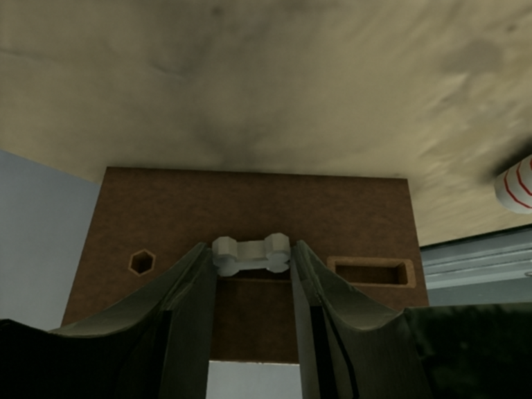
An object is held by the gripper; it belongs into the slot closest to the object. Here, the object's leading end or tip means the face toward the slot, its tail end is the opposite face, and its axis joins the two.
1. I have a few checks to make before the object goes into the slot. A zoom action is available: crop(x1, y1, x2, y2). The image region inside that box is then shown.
crop(180, 210, 330, 360)
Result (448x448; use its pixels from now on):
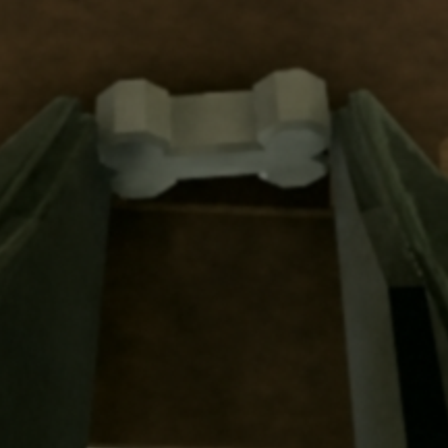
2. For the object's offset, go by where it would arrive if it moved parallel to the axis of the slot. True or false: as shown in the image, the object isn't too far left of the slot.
False
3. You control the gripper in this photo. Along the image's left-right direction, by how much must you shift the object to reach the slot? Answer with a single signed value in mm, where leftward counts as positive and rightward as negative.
-1.7 mm
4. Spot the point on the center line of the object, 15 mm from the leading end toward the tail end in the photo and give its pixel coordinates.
(212, 109)
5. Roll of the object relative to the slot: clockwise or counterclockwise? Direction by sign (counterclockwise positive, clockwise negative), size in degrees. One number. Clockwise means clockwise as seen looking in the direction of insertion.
6
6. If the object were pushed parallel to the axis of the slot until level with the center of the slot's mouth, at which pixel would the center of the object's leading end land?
(217, 174)
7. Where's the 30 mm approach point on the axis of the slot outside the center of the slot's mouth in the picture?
(227, 106)
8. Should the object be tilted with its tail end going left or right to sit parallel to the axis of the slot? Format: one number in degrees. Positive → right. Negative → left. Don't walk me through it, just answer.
1
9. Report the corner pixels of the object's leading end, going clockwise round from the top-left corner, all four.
(119, 143), (310, 129), (318, 187), (118, 202)
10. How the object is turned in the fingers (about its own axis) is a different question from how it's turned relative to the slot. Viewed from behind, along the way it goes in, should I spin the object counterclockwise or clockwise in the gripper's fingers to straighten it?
clockwise
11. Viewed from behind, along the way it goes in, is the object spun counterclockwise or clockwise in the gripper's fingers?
counterclockwise
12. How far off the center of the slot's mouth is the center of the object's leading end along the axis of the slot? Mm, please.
5.2 mm
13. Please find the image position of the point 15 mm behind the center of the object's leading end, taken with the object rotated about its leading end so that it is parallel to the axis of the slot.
(215, 134)
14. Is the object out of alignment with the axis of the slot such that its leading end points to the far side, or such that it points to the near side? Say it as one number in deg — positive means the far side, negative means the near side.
-15
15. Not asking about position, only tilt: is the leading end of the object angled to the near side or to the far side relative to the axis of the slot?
Near side
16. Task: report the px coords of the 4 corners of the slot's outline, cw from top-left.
(125, 131), (335, 140), (335, 209), (118, 201)
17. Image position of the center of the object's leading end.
(217, 165)
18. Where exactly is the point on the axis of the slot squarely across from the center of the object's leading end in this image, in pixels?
(228, 160)
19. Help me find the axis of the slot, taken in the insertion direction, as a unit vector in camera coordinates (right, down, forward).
[-0.02, 0.45, 0.89]
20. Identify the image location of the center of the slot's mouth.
(228, 170)
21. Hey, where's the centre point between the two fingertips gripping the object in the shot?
(211, 93)
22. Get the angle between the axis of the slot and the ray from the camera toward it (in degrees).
15 deg
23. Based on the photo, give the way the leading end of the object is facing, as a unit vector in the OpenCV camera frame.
[0.02, 0.66, 0.75]
